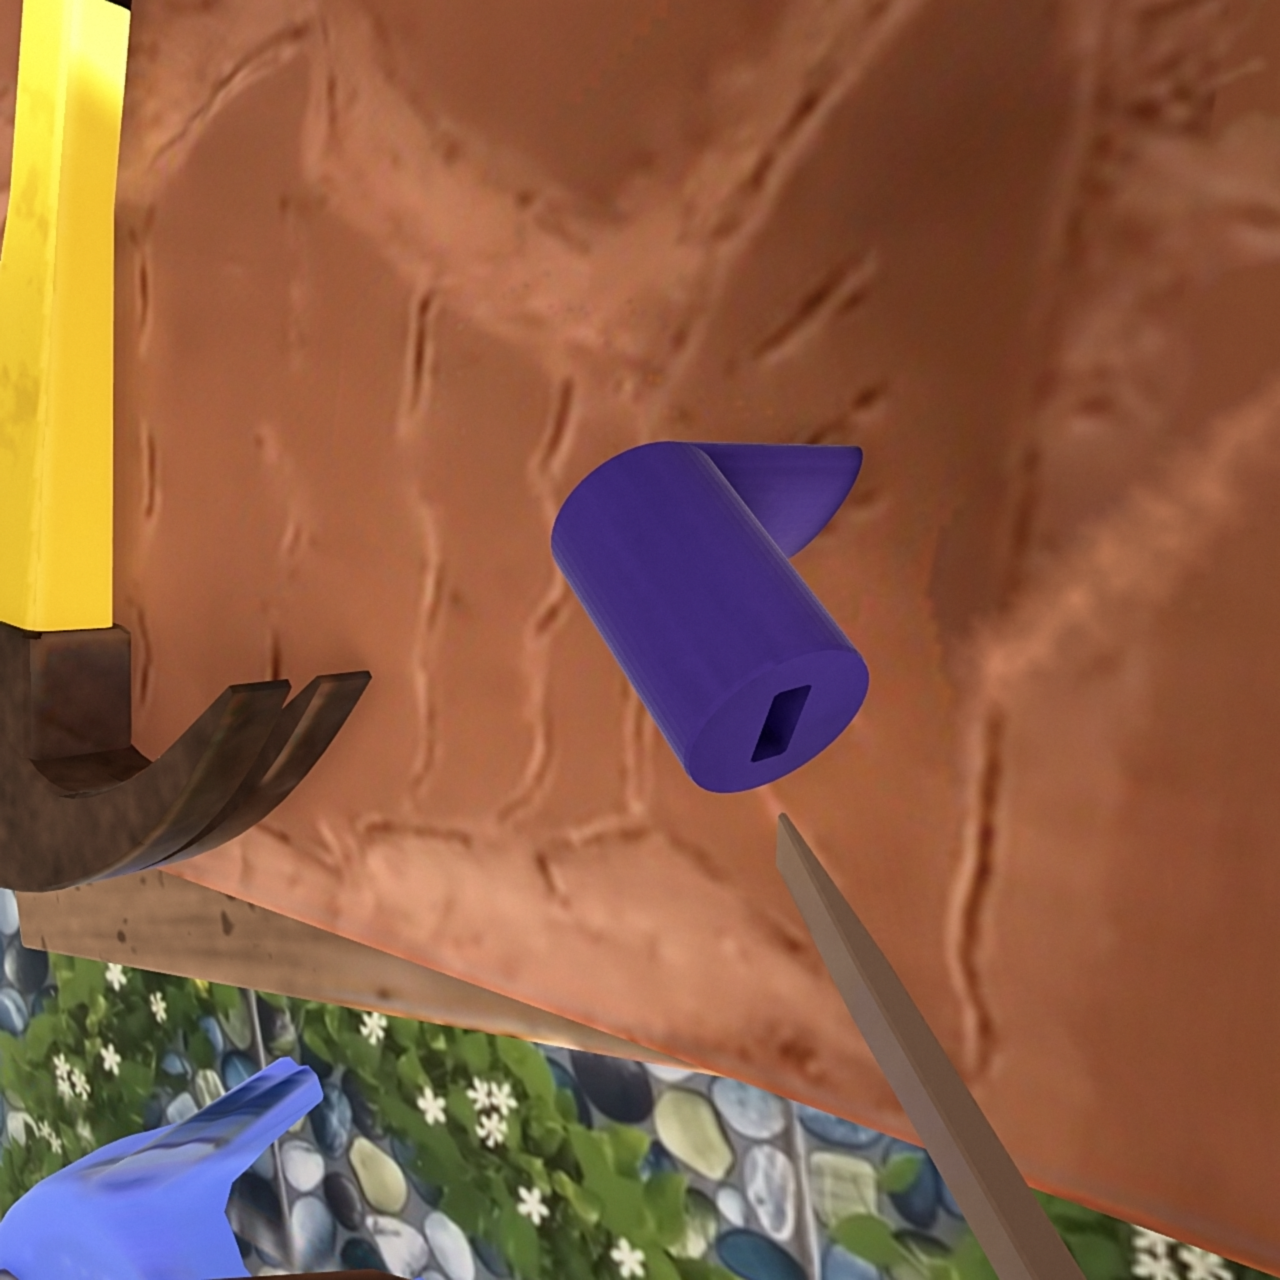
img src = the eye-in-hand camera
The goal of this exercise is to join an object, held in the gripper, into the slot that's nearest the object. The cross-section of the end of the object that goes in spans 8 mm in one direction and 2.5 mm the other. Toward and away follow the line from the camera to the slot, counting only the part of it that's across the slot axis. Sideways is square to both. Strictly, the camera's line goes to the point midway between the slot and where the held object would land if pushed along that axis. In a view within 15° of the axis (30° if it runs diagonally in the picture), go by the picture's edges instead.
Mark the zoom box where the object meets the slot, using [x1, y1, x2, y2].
[430, 540, 1170, 1280]
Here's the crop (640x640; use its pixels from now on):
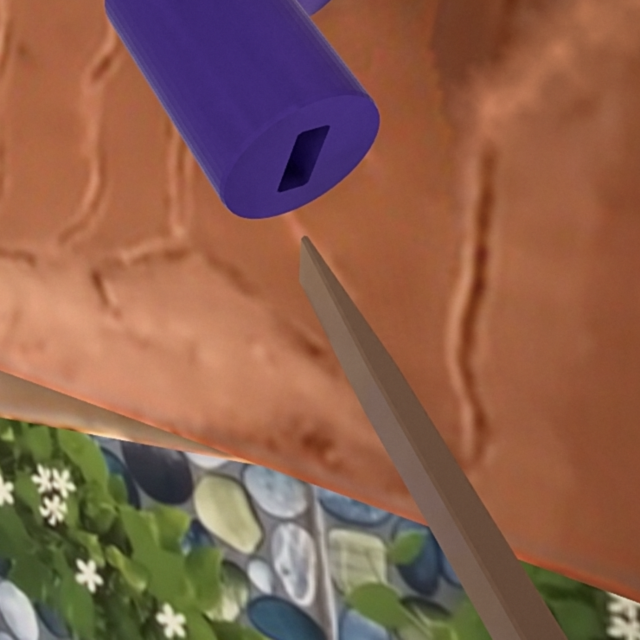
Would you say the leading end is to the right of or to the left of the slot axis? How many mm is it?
Left, 5.4 mm
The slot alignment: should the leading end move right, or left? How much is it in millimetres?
Right, 5.4 mm
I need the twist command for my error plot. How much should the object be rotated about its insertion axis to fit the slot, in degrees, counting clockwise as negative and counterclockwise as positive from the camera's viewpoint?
-13°
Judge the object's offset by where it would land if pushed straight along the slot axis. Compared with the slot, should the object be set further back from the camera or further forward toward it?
Further forward
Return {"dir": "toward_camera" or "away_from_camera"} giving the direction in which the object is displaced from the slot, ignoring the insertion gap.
{"dir": "away_from_camera"}
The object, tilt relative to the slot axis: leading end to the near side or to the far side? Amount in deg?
Far side, 4°
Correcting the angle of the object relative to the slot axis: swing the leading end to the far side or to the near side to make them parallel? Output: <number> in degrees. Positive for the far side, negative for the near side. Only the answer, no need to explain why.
-4
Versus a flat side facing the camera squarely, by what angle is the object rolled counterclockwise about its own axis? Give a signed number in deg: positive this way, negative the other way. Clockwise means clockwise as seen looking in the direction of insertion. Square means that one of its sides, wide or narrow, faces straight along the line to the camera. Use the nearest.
-18
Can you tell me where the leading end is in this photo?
(303, 259)
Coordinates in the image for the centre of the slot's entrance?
(303, 159)
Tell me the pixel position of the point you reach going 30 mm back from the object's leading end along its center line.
(470, 540)
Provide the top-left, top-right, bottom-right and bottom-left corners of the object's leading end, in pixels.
(300, 237), (308, 234), (306, 279), (298, 282)
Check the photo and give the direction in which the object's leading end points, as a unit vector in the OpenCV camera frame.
[-0.39, -0.67, 0.63]
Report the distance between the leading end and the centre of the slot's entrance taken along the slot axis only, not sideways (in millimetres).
7.3 mm
